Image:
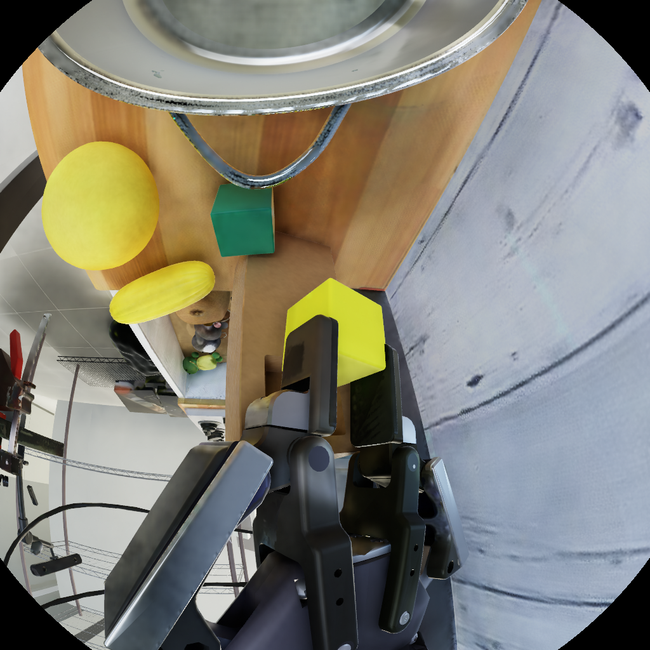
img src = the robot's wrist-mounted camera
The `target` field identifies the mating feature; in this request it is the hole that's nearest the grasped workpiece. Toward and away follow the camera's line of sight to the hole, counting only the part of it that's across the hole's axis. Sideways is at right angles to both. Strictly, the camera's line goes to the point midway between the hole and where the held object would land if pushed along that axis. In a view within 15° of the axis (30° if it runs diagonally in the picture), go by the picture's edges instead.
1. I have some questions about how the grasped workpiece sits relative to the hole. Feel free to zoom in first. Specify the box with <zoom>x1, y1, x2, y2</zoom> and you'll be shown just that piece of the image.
<zoom>130, 200, 400, 470</zoom>
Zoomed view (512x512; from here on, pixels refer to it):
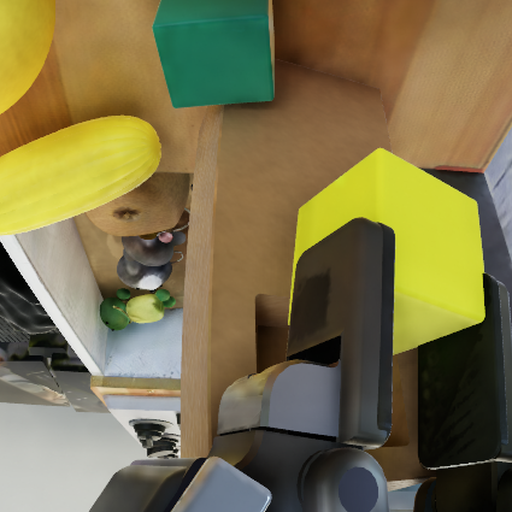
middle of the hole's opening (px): [332, 371]
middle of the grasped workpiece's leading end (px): [345, 283]
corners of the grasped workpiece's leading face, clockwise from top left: [297, 207], [392, 248], [393, 357], [285, 327]
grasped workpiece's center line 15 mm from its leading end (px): [388, 260]
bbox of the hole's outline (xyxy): [254, 293, 410, 448]
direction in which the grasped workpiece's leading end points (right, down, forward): [-0.64, 0.38, 0.67]
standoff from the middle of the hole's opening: 6.6 mm
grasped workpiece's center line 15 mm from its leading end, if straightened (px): [375, 251]
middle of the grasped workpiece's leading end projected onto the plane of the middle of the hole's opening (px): [333, 295]
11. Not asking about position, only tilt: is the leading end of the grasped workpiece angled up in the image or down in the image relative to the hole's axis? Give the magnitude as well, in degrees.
13 degrees up
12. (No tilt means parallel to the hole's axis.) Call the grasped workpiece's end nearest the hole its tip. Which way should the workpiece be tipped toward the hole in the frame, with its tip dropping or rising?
dropping
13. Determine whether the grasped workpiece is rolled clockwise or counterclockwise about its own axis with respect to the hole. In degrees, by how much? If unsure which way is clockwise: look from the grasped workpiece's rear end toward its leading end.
5 degrees clockwise
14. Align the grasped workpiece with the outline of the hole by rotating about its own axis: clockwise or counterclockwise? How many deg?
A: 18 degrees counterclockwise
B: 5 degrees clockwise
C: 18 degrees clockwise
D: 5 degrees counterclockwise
D
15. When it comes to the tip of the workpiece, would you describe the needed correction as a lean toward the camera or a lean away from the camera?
Away
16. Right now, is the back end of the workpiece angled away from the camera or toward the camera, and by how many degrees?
Away from the camera, 5 degrees
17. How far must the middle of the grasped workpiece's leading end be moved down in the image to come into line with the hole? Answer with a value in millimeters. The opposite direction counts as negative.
12.6
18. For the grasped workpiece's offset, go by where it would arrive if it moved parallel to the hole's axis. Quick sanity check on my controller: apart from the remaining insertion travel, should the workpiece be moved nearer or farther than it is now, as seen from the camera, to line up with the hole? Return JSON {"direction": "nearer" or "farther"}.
{"direction": "nearer"}
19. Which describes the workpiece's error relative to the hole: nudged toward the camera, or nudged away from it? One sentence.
It's nudged away from the camera.
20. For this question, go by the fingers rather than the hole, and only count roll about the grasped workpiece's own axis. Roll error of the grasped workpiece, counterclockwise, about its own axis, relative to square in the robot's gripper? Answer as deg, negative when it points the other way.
1
